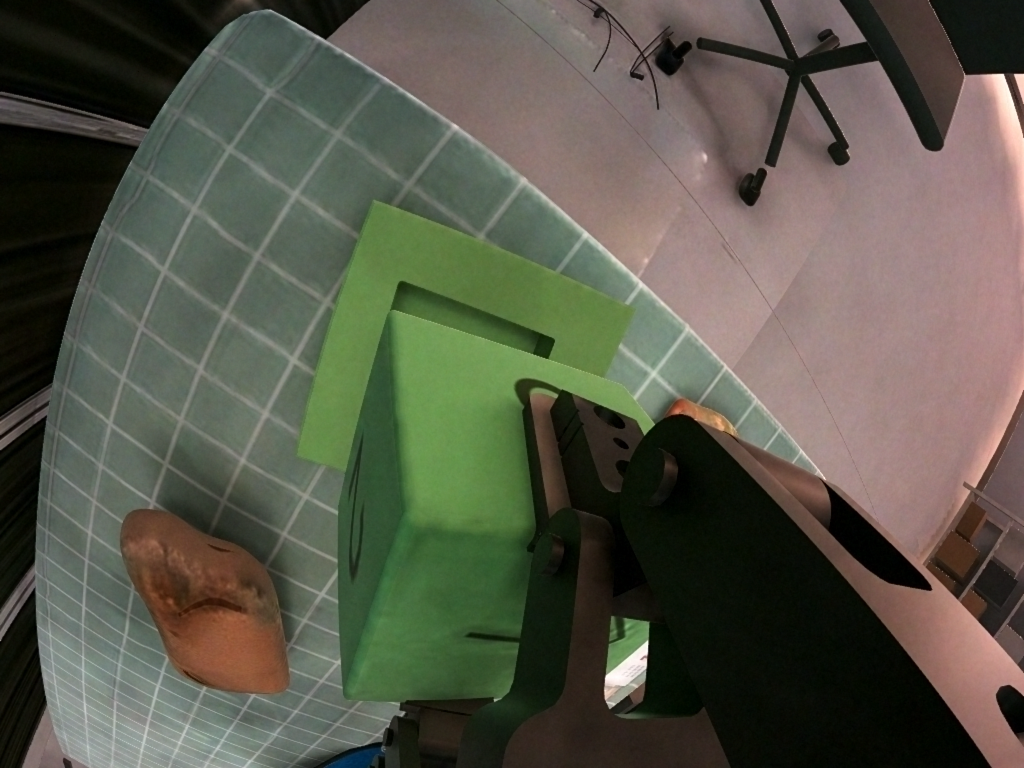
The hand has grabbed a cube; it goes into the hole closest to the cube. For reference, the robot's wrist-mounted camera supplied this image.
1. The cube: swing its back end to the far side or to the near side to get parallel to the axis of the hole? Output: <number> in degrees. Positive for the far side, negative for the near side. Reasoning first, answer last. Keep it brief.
Leading end at (475, 447)
50 mm back along its center line: (521, 591)
If it were straight, that would be at (511, 561)
The difference has a component of 35.8 px to the far side
At about 3.22 px/mm, that's 35.8 / 3.22 = 11.1 mm
Its back end leans asin(11.1 / 50) = 13° that way, so its leading end points to the near side
So: -13

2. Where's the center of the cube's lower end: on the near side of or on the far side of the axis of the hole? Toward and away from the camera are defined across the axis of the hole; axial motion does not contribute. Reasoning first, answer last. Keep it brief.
Leading end at (475, 447), hole at (455, 383)
Gap along the axis ≈ 80.6 mm
Pushed straight in, it lands at (451, 364)
Its miss has a component of 19.7 px to the near side
Scale that way ≈ 2.05 px/mm
Offset = 19.7 / 2.05 = 9.6 mm
So: near side

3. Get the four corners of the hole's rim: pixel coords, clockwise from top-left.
(400, 280), (561, 340), (502, 470), (351, 426)

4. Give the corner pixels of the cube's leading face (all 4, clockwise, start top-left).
(389, 306), (631, 384), (531, 533), (325, 503)

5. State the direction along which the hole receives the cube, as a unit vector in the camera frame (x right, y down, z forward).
[-0.21, -0.34, 0.92]

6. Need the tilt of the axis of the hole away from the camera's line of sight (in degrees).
21

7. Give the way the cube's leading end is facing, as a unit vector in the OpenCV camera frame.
[-0.26, -0.53, 0.81]
